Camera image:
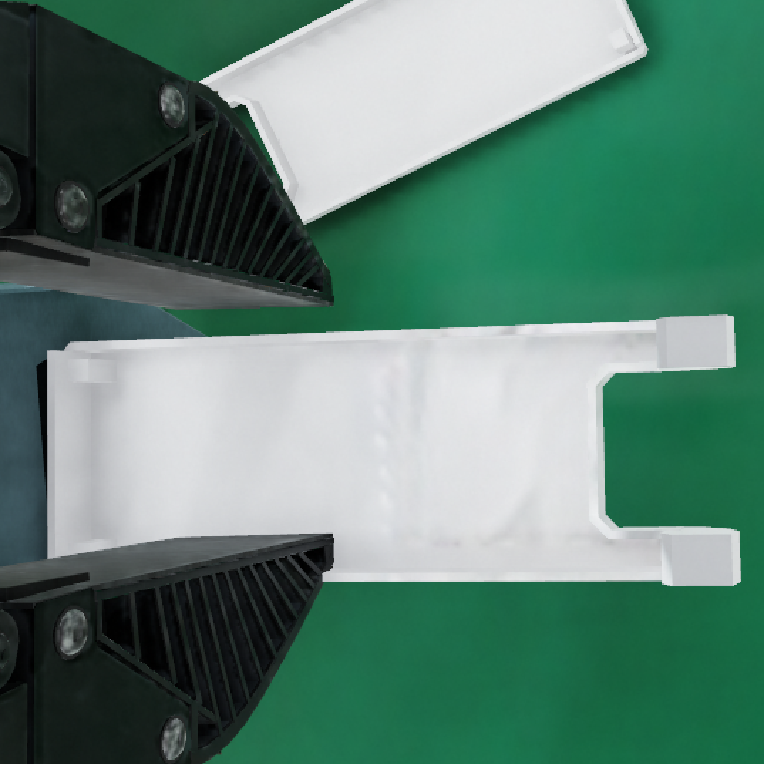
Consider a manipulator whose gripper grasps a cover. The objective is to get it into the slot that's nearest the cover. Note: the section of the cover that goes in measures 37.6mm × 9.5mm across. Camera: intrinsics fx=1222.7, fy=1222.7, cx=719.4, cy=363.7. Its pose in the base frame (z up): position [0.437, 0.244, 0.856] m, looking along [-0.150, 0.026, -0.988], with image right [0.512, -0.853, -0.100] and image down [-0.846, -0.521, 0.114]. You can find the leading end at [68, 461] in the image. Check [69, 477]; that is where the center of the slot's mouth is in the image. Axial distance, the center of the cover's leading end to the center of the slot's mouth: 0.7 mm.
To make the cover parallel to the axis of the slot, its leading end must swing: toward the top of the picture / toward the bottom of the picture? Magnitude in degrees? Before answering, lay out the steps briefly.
Leading end at [68, 461]
50 mm back along its center line: [366, 455]
If it were straight, that would be at [374, 461]
The difference has a component of 6.0 px toward the top of the picture
At about 6.59 px/mm, that's 6.0 / 6.59 = 0.9 mm
Its rear end leans asin(0.9 / 50) = 1° that way, so its leading end points toward the bottom of the picture
So: up, 1°
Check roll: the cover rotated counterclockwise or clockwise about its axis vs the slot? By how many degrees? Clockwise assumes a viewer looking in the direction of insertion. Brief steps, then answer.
Across its leading end, its midline runs from [67, 342] to [68, 581]
Matched to the slot, that would run from [55, 343] to [80, 578]
So it's rolled about 8° clockwise
So: clockwise, 8°
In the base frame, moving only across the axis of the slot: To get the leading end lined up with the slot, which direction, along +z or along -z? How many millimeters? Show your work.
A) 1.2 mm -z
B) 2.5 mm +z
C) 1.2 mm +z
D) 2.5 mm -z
Move toward the bottom of the picture ≈ 2.5 mm, along [-0.83, -0.52, 0.20]
Move to the far side ≈ 1.7 mm, along [-0.17, -0.11, -0.98]
z: 2.5 × 0.2 + 1.7 × -0.98 = -1.2 mm
So: A
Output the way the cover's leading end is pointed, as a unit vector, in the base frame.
[-0.56, 0.83, -0.05]
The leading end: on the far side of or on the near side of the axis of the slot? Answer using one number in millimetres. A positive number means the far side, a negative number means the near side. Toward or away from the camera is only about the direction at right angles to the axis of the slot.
-1.7
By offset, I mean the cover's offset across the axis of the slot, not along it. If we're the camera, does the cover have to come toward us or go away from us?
away from us
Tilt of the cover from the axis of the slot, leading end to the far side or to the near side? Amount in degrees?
far side, 3°
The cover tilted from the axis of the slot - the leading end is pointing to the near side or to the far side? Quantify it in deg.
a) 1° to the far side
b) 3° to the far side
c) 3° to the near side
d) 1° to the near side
b
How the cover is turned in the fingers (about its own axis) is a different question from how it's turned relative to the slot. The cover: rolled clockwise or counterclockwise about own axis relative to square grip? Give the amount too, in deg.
0°
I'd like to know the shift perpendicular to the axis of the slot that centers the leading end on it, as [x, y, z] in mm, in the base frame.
[-2.3, -1.5, -1.1]
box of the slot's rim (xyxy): [37, 349, 99, 602]
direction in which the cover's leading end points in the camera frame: [-0.99, 0.03, 0.16]
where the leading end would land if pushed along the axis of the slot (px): [63, 461]
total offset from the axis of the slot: 3.0 mm
